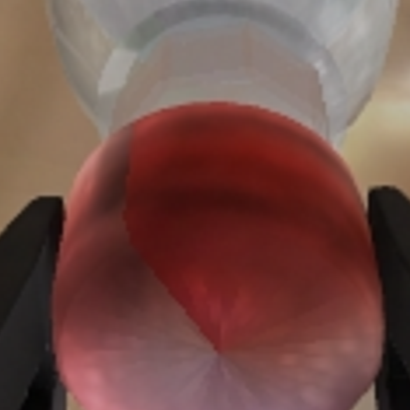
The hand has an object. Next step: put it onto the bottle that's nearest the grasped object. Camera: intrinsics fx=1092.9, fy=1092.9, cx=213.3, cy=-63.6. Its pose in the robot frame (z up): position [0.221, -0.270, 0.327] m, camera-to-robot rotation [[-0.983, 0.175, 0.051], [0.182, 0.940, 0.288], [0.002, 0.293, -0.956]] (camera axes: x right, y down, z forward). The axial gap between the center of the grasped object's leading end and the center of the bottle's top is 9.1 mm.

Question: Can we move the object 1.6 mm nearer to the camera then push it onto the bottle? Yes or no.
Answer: No. Tilt the object's tail end 8 degrees nearer to the camera, pivoting on its leading end. Then make that move, and guide it straight on.

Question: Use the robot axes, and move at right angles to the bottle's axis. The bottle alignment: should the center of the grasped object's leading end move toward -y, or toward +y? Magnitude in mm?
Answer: 1.4 mm -y

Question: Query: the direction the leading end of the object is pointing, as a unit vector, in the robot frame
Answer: [-0.01, -0.13, -0.99]

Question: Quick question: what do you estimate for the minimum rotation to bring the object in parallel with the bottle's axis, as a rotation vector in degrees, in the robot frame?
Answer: [8, 0, 0]

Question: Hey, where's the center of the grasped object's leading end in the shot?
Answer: x=216, y=230

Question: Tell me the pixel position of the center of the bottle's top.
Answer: x=222, y=173

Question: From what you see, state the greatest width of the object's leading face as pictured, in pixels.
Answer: 301

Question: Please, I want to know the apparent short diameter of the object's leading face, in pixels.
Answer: 241

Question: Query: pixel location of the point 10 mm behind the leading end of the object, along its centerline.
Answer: x=218, y=297

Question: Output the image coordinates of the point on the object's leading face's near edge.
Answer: x=214, y=100

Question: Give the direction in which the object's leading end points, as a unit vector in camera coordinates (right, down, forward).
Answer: [-0.02, -0.42, 0.91]

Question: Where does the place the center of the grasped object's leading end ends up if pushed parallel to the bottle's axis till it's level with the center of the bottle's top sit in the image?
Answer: x=216, y=186

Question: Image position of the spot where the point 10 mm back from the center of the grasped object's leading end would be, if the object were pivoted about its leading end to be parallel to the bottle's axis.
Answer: x=217, y=286

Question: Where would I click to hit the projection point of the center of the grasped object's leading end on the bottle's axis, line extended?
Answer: x=223, y=216
